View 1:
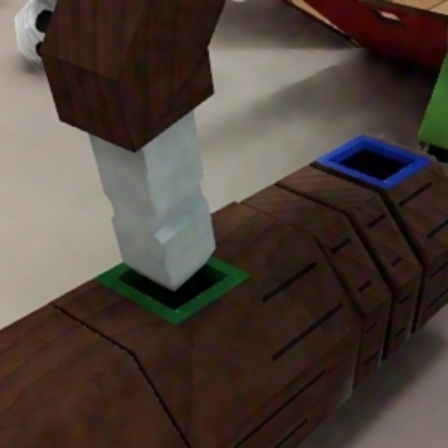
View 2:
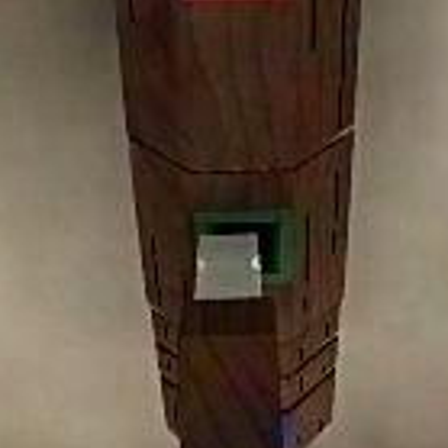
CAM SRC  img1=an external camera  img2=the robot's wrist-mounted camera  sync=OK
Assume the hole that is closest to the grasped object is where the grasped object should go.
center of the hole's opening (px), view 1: x=172, y=276
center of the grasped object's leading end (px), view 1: x=172, y=268
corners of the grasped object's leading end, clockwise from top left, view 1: x=133, y=274, x=170, y=242, x=211, y=262, x=174, y=296
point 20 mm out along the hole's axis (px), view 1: x=172, y=182
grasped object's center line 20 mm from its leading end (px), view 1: x=153, y=180
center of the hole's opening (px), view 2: x=244, y=248
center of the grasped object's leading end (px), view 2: x=229, y=252
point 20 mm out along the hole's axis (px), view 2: x=247, y=313
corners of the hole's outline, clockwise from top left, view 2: x=210, y=225, x=277, y=222, x=276, y=271, x=213, y=273
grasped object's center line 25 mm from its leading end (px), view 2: x=229, y=314
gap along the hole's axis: 5 mm
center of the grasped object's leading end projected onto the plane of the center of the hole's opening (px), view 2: x=229, y=236
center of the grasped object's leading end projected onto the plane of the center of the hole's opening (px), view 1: x=172, y=291

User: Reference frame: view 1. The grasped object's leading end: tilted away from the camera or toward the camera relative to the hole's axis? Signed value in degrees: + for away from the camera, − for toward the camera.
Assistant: 10.1

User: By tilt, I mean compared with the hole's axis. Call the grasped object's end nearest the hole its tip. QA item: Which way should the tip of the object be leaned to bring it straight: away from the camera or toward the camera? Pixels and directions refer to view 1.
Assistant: The tip should be leaned 10.1° toward the camera.

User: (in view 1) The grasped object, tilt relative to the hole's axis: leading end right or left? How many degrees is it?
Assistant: right, 8.6°

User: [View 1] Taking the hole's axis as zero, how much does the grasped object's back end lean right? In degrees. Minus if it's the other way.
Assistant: -8.6

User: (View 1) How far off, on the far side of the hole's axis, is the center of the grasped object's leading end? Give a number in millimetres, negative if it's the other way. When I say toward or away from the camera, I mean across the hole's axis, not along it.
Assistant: -5

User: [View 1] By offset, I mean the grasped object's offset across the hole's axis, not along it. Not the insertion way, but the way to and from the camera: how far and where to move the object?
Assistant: 5 mm farther from the camera

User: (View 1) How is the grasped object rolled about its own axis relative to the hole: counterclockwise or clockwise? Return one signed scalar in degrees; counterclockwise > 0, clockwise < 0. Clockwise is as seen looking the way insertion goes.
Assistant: 0.7

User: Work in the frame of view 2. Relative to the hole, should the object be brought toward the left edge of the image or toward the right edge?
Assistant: It should be brought toward the right edge.

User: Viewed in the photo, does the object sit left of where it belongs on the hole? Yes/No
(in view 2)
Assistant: Yes
